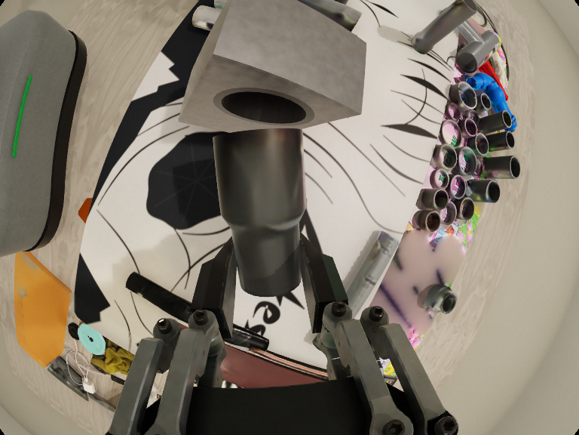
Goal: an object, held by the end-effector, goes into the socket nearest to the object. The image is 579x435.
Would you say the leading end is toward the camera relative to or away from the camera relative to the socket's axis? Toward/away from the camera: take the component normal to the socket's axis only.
toward
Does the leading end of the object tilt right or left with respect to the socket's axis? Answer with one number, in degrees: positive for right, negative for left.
-14
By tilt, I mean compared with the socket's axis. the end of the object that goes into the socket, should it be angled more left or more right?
right
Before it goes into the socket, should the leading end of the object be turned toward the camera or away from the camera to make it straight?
away
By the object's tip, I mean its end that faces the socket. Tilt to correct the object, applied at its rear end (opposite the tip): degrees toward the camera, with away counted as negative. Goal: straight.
9°
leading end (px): [257, 133]
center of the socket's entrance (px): [263, 109]
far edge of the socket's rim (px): [261, 121]
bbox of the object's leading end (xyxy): [212, 128, 302, 138]
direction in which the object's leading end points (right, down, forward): [-0.06, -0.96, -0.27]
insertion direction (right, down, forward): [0.15, -0.99, -0.07]
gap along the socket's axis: 17.1 mm
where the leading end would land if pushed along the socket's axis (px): [263, 101]
